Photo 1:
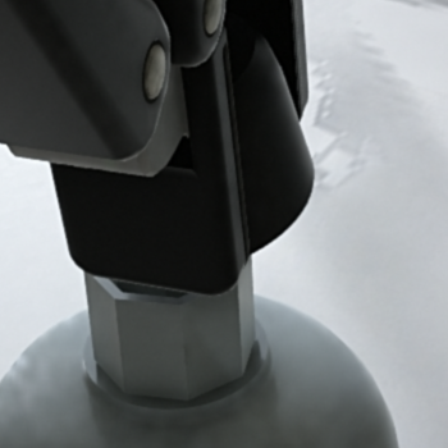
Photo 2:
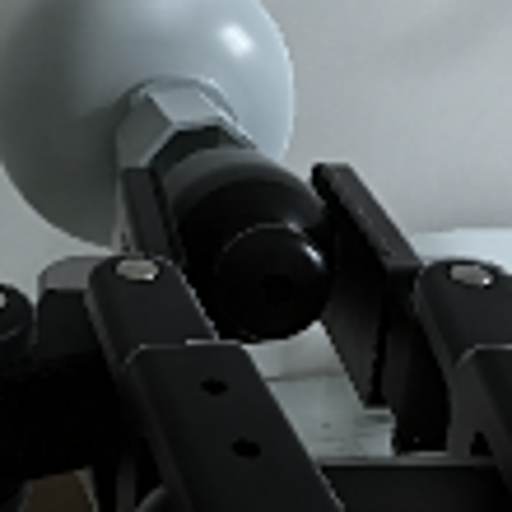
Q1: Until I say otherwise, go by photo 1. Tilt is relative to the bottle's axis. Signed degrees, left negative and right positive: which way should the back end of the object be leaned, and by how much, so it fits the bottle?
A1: +14.9°
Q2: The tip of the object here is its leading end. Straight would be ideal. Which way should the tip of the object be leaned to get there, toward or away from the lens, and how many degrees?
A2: Toward the lens, 3.4°
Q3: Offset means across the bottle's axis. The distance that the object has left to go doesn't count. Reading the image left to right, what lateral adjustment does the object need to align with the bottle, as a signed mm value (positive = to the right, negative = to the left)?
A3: -6.8 mm
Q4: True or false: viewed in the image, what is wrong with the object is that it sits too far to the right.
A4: True
